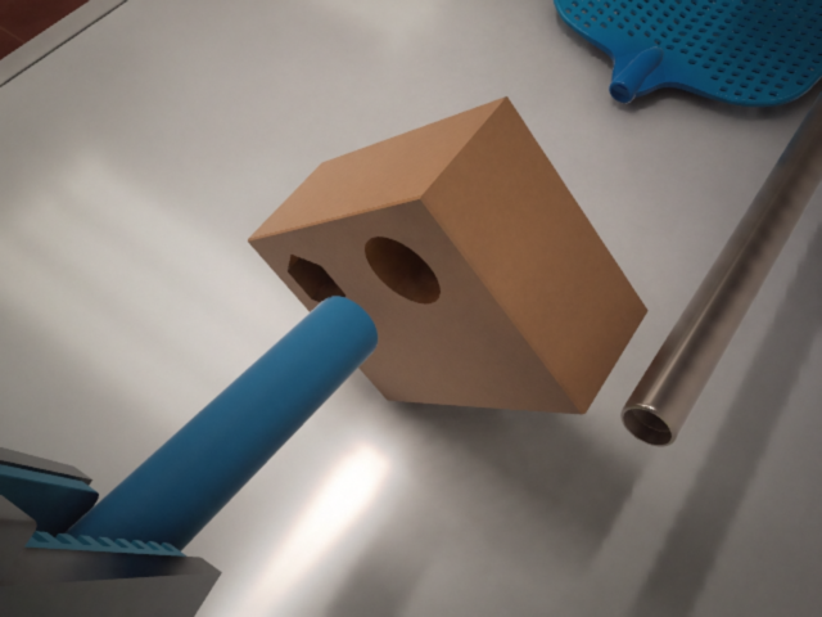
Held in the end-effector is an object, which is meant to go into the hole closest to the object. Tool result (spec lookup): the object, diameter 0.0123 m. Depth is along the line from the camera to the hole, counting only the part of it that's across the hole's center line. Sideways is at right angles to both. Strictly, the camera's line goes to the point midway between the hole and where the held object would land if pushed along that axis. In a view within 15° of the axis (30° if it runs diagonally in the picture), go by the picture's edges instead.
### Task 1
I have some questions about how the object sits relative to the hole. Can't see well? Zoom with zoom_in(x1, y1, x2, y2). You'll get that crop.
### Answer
zoom_in(80, 200, 480, 600)
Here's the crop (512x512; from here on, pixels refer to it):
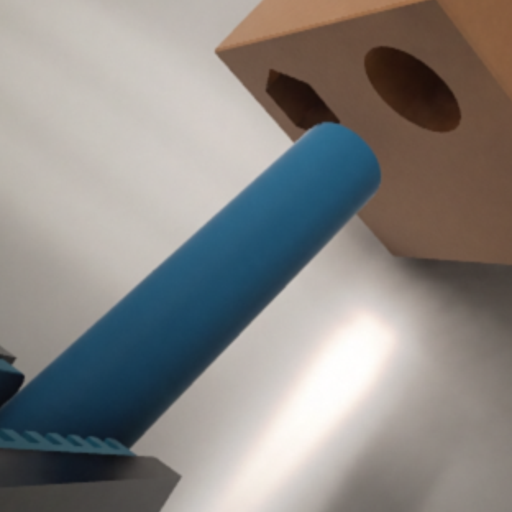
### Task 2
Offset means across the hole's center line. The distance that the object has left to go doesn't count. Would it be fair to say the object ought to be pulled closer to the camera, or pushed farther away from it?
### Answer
pushed
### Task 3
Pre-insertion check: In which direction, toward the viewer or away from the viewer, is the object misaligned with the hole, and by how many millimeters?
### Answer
Toward the viewer, 4 mm
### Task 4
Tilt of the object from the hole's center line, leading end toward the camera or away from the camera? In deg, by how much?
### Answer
14.4° away
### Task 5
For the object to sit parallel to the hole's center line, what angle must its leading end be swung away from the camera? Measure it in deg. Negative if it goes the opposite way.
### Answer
-14.4
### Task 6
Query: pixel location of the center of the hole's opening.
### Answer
(411, 90)
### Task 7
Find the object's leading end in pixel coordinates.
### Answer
(344, 159)
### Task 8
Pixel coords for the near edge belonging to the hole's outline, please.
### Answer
(430, 67)
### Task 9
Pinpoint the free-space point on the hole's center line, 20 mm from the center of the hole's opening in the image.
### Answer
(329, 190)
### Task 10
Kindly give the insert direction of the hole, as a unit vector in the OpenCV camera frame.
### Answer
[0.55, -0.70, 0.45]
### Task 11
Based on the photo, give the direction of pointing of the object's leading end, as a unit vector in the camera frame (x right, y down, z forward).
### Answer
[0.52, -0.54, 0.66]
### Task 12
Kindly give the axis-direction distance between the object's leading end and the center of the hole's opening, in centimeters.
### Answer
1.7
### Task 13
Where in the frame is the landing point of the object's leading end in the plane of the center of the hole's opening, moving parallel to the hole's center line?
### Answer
(414, 75)
